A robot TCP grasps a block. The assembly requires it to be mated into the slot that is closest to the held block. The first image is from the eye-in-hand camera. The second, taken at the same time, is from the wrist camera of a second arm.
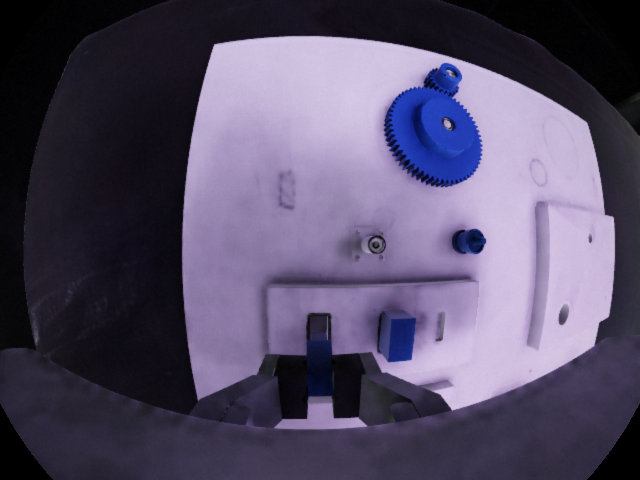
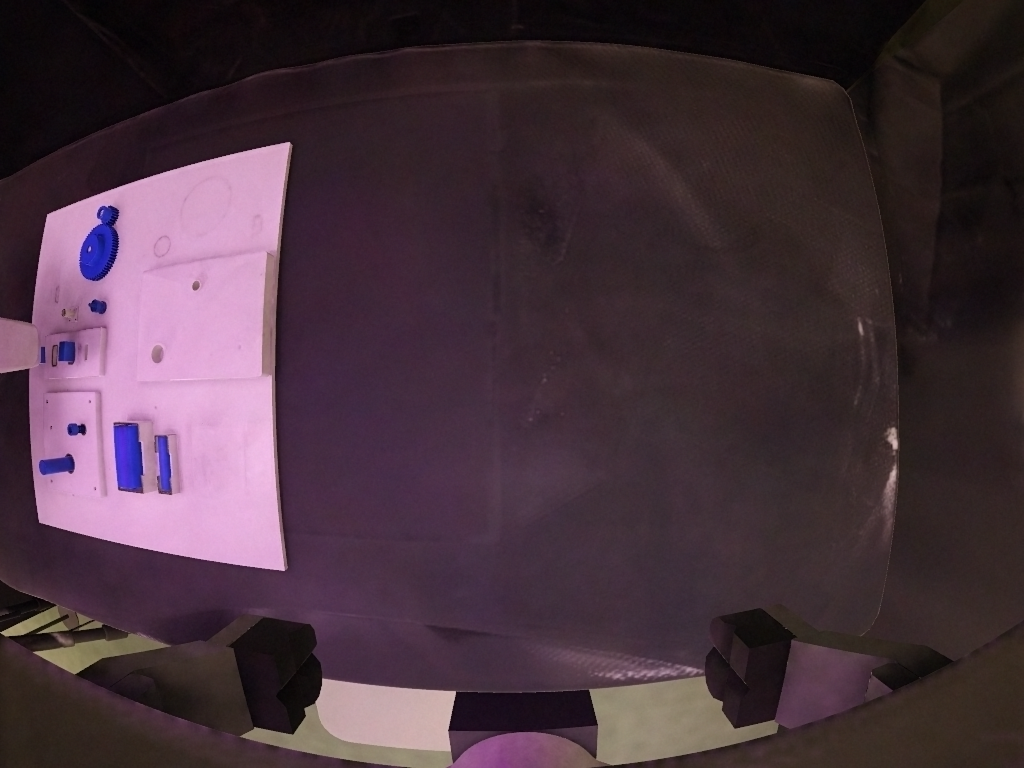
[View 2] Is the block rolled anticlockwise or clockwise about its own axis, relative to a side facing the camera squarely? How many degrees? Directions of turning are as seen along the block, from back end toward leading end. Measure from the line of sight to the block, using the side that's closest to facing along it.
Hard to tell from this view: somewhere between 4° clockwise and 25° anticlockwise. I'd look again from closer, or from another side.
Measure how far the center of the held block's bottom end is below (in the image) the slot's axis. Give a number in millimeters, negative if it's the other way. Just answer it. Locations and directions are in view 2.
0.5
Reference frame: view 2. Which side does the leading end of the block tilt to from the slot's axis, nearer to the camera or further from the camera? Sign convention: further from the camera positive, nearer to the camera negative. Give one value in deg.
0
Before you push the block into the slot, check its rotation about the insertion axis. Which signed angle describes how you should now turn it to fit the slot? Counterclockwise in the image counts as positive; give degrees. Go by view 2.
-3°
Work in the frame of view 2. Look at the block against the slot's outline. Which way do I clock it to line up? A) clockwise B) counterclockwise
A
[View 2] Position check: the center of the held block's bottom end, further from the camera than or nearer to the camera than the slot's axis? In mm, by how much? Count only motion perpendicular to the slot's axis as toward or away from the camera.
Further, 0.1 mm
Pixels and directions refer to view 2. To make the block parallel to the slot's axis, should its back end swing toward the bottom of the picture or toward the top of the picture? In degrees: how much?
Up, 5°
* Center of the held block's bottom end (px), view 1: (319, 350)
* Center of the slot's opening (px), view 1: (318, 336)
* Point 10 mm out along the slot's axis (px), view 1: (319, 343)
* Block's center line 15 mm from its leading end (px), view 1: (320, 369)
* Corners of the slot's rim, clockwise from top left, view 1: (309, 316), (328, 316), (327, 354), (309, 354)
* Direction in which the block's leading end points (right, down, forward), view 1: [-0.02, -0.07, 1.00]
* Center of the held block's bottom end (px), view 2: (44, 355)
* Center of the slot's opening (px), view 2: (54, 355)
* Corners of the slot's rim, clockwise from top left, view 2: (53, 346), (57, 346), (56, 364), (52, 365)
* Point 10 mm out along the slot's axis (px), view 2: (48, 355)
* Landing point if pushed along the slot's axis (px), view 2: (54, 356)
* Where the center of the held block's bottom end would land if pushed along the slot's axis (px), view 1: (318, 336)
